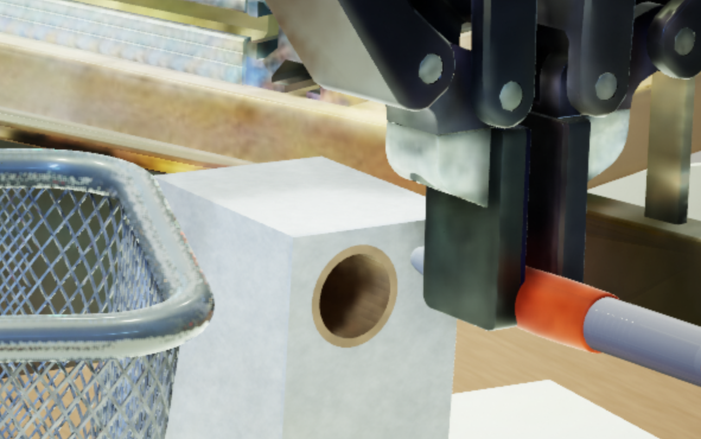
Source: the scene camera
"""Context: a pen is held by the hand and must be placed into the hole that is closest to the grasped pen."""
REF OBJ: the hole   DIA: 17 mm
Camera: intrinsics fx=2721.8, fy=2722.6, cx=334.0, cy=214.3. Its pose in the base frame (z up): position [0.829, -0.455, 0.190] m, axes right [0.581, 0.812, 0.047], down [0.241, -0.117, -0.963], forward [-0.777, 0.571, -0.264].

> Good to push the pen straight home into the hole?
No. Swing the pen's rear end 2 degrees down in the image, pivoting on its leading end. Move the pen 12 mm down in the image and 6 mm closer to the camera. Then guide it straight in.

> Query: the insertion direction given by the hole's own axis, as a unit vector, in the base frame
[-1.00, 0.00, 0.00]

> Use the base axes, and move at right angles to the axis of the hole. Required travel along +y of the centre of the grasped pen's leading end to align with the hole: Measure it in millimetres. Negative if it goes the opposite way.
-11

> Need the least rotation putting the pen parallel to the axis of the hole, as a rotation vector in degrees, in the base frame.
[0, 2, 0]

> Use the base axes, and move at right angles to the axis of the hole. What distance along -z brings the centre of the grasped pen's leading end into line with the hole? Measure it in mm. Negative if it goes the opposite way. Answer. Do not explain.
8

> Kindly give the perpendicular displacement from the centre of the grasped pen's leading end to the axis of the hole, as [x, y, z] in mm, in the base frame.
[0.0, -10.9, -7.7]

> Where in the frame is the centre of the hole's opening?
[355, 296]

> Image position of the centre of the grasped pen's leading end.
[417, 257]

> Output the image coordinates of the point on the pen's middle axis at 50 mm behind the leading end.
[587, 317]

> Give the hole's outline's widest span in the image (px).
87 px

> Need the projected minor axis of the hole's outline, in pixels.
67 px

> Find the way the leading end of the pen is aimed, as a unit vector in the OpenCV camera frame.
[-0.58, -0.20, 0.79]

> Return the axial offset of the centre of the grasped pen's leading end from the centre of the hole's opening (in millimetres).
5 mm

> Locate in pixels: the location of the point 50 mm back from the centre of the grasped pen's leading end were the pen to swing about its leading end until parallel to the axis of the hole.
[587, 328]

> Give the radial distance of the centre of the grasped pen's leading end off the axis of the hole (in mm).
13 mm
